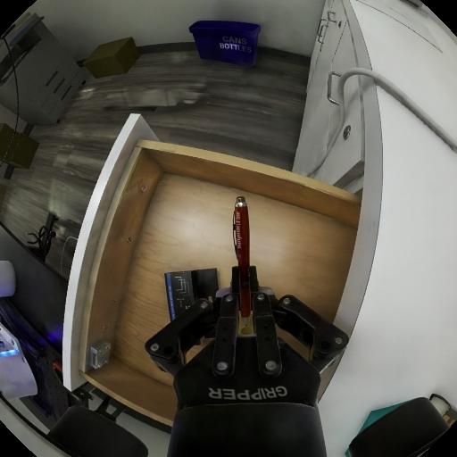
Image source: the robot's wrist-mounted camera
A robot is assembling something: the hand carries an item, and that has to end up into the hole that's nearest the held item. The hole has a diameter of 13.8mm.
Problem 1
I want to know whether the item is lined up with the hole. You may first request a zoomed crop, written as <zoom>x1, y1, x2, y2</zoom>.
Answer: <zoom>190, 280, 290, 380</zoom>
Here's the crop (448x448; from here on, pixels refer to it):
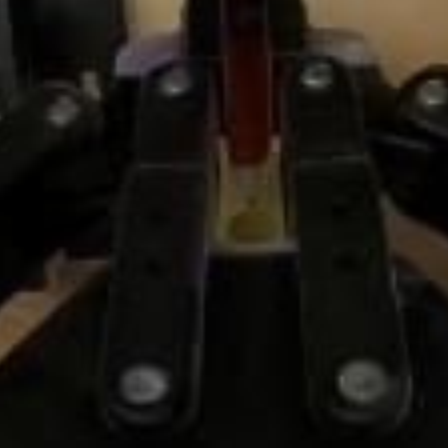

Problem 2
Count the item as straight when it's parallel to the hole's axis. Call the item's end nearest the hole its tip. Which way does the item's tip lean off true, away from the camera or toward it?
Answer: Toward

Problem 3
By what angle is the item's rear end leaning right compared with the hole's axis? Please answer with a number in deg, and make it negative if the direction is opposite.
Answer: +1

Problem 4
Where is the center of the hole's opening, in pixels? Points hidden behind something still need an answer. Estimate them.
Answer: [253, 230]

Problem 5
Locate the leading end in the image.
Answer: [250, 203]

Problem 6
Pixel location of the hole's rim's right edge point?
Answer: [281, 228]

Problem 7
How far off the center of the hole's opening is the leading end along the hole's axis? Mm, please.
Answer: 9 mm

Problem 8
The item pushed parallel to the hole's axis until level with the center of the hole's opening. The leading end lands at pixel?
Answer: [252, 224]

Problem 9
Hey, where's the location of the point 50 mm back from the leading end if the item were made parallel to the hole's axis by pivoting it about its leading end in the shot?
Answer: [241, 59]
